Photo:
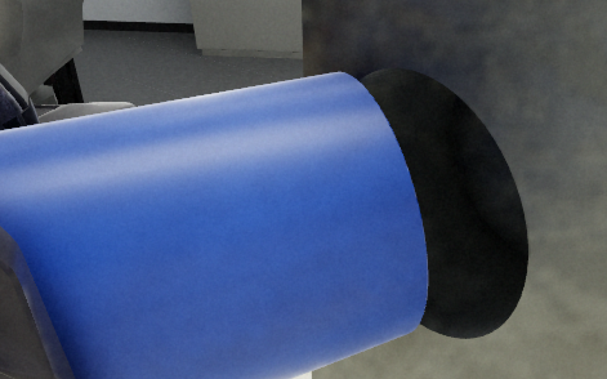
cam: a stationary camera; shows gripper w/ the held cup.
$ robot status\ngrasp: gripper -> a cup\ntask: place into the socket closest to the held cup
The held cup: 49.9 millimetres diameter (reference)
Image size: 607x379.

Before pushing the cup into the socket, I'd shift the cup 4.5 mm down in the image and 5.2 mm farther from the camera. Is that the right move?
Not yet. That move goes the wrong way. Tilt the cup's back end 7 degrees down in the image and 14 degrees closer to the camera, pivoting on its leading end. Shift the cup 4.5 mm down in the image and 5.2 mm closer to the camera. Then slide it straight in.
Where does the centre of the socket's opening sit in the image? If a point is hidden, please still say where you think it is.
[416, 208]
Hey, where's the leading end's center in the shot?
[365, 204]
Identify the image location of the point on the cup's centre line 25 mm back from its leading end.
[229, 242]
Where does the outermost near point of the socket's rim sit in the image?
[510, 171]
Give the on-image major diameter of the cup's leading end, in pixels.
270
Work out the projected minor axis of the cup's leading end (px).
88
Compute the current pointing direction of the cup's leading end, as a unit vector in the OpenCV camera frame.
[0.87, -0.24, 0.44]
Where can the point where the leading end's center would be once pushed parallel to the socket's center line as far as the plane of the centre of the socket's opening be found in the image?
[392, 193]
